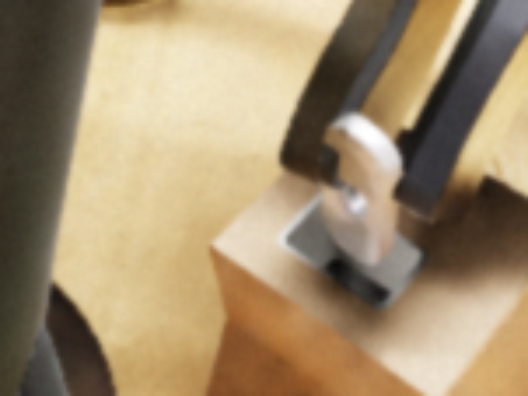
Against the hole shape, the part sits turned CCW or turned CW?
CW

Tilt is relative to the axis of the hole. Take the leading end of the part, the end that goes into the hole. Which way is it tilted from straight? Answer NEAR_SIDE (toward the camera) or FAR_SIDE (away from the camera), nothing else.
FAR_SIDE

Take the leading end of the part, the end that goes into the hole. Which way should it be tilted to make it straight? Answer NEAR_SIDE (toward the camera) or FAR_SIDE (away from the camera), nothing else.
NEAR_SIDE

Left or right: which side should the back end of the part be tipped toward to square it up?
Left
